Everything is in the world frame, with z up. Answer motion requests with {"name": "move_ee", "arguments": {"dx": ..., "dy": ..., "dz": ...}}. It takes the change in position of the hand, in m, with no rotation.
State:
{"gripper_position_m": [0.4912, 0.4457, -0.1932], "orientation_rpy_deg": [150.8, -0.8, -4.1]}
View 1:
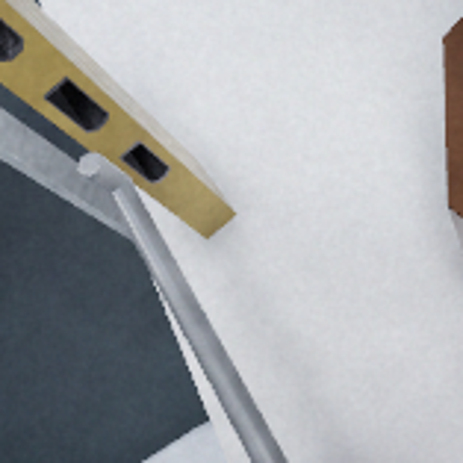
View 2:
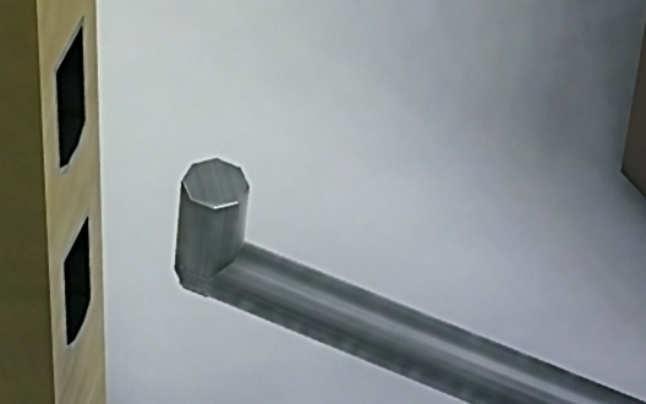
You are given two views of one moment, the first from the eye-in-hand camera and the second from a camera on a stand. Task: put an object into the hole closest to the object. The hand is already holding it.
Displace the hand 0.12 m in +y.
{"name": "move_ee", "arguments": {"dx": 0.0000, "dy": 0.1200, "dz": 0.0000}}
